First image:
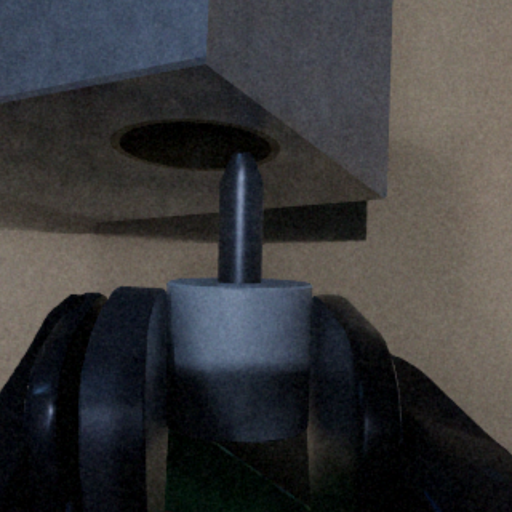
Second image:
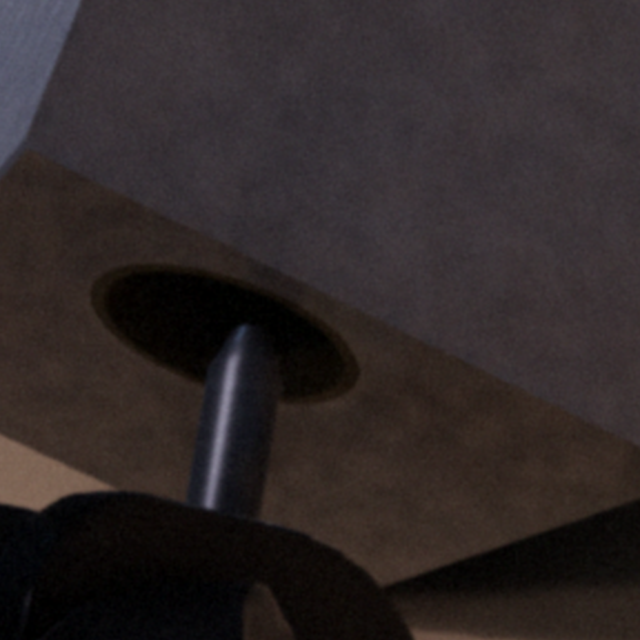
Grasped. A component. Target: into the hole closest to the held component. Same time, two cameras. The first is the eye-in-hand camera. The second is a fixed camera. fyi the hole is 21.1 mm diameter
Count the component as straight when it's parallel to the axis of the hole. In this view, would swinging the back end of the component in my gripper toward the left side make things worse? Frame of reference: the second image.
No

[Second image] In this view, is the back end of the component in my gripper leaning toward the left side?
No

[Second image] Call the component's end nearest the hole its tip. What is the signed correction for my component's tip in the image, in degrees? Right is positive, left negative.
9°

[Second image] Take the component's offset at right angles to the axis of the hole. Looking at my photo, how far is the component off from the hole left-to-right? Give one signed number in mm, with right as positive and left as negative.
+2.1 mm

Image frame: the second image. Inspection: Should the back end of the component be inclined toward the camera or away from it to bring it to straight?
The back end should be inclined 7° toward the camera.

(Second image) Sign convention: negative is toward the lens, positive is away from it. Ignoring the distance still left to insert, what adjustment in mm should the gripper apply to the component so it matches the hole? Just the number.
7.1
